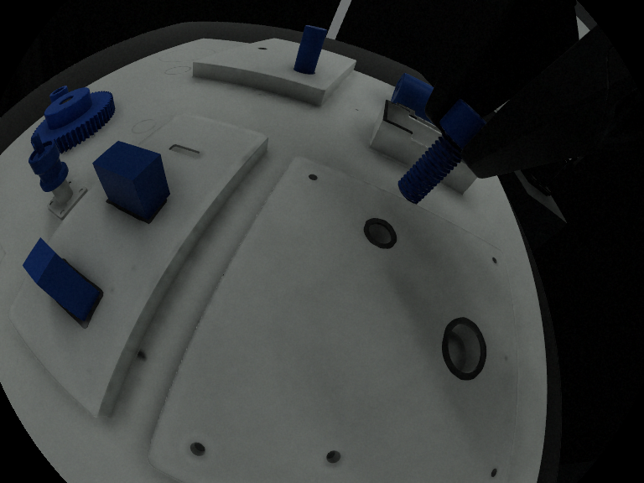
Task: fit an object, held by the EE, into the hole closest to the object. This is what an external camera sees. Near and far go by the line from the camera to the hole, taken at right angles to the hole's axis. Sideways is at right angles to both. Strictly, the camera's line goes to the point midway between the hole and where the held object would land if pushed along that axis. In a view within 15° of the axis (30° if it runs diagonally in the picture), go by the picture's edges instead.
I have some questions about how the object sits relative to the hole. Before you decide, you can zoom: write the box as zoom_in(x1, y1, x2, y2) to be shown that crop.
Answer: zoom_in(320, 90, 510, 280)
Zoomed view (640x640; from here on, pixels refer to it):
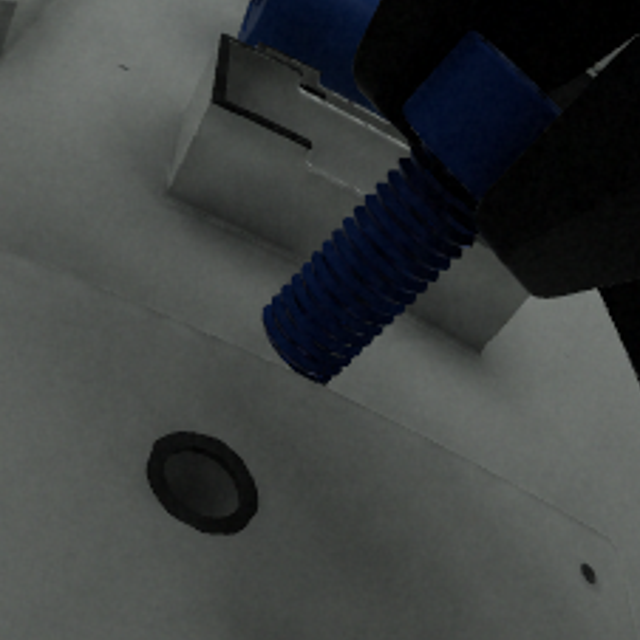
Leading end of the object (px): (296,345)
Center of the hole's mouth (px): (204,481)
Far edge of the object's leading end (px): (308,328)
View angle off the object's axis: 64 degrees
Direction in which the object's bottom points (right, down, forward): [-0.43, 0.51, 0.75]
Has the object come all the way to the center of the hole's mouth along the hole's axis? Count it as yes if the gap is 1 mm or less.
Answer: No
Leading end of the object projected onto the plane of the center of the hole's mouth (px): (188,490)
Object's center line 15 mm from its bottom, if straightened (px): (394,206)
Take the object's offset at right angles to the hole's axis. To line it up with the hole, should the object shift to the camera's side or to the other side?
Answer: the other side
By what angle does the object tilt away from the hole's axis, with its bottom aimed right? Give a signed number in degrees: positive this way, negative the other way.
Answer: -8
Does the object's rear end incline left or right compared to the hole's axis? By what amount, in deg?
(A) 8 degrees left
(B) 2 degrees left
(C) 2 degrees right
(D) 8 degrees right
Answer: D
